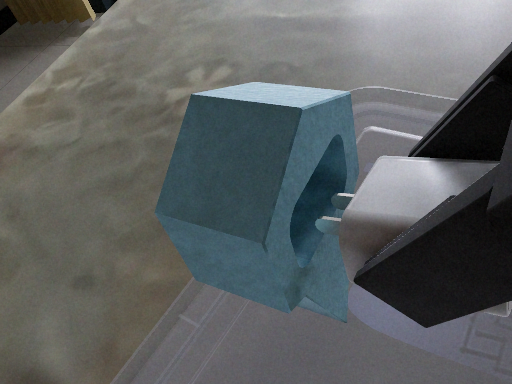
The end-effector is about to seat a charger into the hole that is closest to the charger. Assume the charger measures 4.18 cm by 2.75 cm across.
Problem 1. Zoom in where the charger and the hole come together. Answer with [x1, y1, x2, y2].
[200, 70, 440, 310]
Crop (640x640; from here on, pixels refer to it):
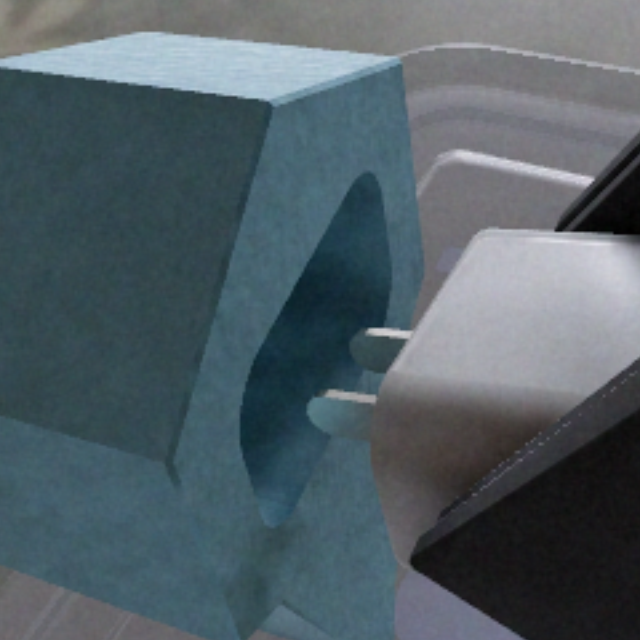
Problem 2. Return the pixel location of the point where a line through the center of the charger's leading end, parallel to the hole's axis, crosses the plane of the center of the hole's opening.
(329, 377)
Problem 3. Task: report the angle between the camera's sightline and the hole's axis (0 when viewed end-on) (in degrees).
70°
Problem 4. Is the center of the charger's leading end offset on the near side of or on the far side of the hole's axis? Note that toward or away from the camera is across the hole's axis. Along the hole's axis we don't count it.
far side
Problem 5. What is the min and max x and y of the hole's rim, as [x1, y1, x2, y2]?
[239, 171, 391, 525]
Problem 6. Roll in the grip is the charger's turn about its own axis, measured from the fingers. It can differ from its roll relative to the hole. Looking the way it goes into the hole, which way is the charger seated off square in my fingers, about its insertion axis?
Clockwise
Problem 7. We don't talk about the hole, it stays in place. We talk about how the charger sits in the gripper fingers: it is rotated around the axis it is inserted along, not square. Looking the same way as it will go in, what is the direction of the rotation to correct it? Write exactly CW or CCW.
CCW
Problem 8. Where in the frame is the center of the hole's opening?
(324, 347)
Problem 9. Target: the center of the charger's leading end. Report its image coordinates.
(331, 378)
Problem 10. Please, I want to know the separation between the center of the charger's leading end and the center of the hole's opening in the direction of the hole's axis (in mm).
0.3 mm
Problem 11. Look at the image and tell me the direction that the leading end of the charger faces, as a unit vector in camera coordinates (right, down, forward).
[-0.81, -0.09, 0.58]
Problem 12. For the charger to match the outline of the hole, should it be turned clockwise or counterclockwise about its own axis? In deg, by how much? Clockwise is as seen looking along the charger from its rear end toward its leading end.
counterclockwise, 10°
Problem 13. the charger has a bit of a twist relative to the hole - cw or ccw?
cw
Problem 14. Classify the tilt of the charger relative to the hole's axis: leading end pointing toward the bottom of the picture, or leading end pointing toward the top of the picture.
down
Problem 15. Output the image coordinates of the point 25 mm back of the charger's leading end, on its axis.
(525, 403)
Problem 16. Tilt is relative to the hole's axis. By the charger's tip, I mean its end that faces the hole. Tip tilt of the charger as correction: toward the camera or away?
As correction, the tip should be tilted 7° toward the camera.
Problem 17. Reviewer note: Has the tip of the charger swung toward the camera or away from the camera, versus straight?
The tip has swung 7° away from the camera.
